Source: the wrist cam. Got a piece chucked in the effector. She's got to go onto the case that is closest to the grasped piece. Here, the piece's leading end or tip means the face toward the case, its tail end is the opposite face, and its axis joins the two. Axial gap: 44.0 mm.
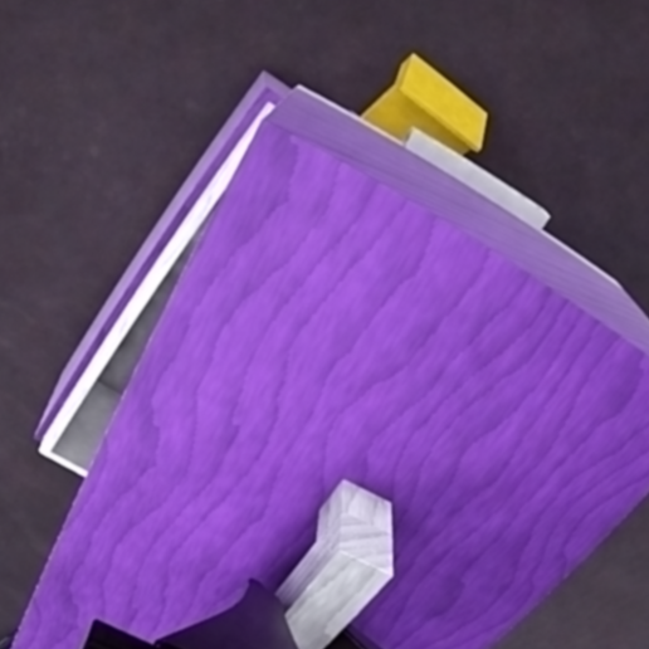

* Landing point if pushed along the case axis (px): x=307, y=352
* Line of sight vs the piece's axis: 31 degrees
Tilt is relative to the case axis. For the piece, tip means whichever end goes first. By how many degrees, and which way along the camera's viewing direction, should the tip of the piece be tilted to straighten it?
3° toward the camera
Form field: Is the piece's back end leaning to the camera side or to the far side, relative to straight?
The back end leans 3° to the camera side.
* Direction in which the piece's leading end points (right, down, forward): [0.14, -0.48, 0.86]
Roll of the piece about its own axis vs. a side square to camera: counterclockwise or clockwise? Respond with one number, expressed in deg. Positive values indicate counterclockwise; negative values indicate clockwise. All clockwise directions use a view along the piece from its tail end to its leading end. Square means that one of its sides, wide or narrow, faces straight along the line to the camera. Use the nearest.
-23
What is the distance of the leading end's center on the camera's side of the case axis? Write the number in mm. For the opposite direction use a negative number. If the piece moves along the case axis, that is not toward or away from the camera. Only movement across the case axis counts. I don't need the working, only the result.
5.7
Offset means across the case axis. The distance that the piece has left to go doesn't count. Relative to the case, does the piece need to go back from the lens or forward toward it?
Back from the lens, 5.7 mm.
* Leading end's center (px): x=315, y=417
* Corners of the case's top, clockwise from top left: x=269, y=107, x=492, y=273, x=234, y=554, x=38, y=453
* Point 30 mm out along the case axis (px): x=248, y=412
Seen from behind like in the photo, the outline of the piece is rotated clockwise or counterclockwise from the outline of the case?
counterclockwise
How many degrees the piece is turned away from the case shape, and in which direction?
8° counterclockwise
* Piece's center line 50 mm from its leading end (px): x=303, y=516
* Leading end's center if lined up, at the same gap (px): x=247, y=436
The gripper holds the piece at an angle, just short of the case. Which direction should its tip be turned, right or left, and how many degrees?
Left, 8 degrees
